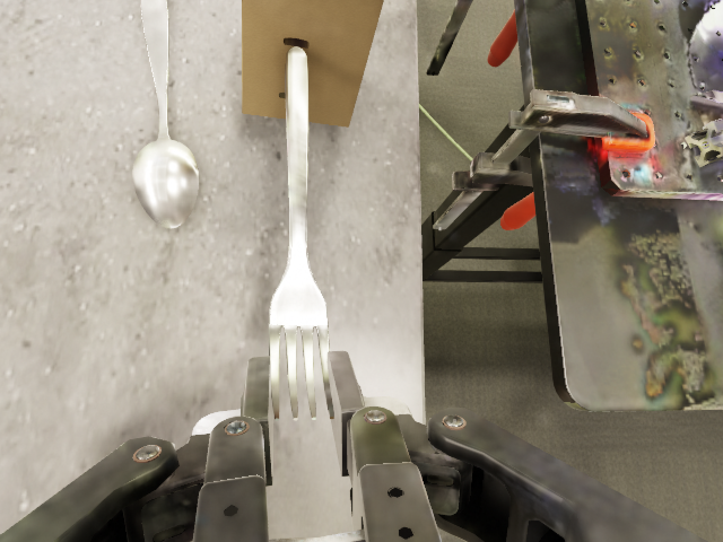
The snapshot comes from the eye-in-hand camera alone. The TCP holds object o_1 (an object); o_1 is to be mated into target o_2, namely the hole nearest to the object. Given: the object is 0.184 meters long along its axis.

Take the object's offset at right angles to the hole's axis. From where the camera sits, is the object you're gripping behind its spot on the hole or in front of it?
Behind
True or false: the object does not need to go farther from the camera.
True
